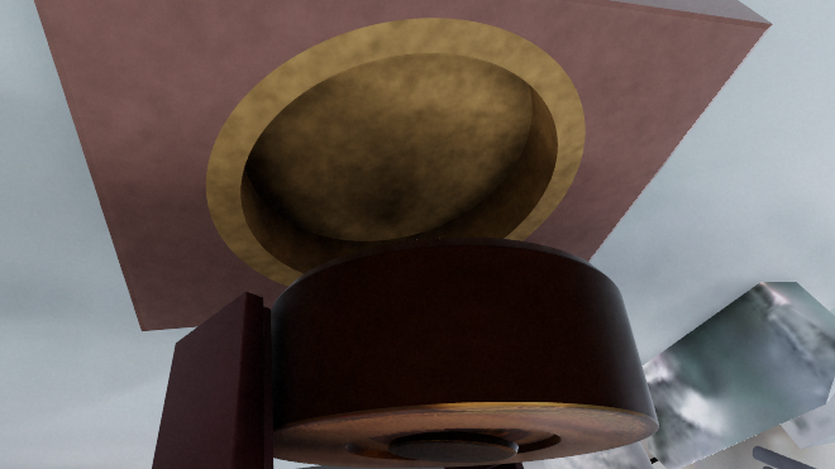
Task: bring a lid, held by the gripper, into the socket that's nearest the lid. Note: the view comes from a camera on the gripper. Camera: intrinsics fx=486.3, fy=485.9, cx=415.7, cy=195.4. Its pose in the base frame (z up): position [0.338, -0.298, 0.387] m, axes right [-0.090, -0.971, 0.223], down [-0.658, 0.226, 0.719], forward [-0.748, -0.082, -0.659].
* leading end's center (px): (443, 314)
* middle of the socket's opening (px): (407, 194)
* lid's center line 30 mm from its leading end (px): (452, 455)
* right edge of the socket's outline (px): (557, 150)
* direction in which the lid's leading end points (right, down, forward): [-0.03, -0.82, 0.57]
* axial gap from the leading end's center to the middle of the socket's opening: 3.31 cm
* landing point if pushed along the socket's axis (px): (413, 212)
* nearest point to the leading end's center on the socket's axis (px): (438, 298)
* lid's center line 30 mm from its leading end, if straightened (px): (482, 446)

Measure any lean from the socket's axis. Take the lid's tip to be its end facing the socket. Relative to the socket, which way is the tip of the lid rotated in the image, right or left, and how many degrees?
Right, 12 degrees

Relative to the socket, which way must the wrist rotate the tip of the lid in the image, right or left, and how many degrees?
Left, 12 degrees

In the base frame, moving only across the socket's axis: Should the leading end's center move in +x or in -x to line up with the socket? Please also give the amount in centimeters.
+x, 0.80 cm

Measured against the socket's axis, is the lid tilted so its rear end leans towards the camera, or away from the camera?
away

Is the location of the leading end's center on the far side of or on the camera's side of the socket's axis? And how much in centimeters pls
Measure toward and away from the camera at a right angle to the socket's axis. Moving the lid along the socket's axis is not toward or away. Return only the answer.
far side, 0.80 cm

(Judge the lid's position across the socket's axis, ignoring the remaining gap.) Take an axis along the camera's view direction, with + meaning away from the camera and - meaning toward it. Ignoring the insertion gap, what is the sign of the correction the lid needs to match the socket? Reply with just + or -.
-

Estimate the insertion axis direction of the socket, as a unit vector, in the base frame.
[0.00, 0.00, -1.00]

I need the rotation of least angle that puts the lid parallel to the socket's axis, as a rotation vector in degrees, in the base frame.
[12, 7, 0]
